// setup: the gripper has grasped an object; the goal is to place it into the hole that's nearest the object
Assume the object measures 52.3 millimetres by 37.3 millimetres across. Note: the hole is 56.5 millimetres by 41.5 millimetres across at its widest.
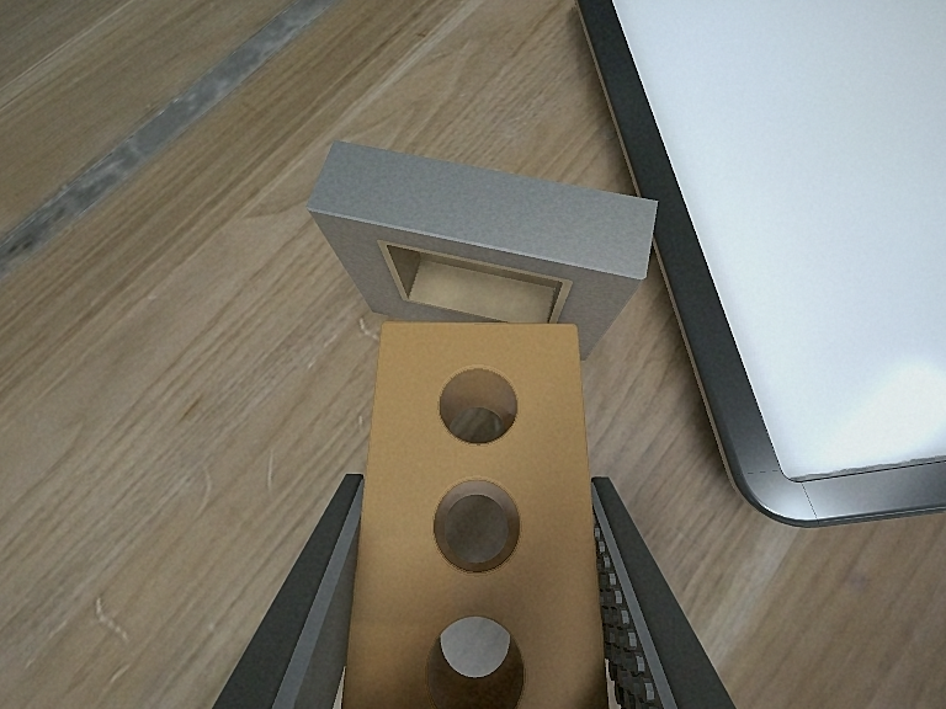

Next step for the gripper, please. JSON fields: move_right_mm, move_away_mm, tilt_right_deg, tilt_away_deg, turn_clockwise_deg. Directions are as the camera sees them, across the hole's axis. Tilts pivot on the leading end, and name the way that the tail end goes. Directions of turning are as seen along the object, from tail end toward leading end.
{"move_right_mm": -6.1, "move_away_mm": 15.4, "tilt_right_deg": -13, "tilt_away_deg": 7, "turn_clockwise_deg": -1}
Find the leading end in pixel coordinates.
[478, 348]
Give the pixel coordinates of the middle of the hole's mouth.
[474, 292]
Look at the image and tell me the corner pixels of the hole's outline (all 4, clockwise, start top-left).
[385, 244], [563, 282], [546, 330], [408, 299]
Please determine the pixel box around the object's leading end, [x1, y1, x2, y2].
[380, 319, 577, 371]
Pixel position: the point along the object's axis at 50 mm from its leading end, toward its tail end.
[476, 524]
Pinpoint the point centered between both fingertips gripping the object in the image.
[476, 501]
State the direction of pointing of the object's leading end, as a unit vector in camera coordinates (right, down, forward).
[0.02, -0.92, 0.38]
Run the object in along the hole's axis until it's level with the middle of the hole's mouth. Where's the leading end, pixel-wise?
[497, 277]
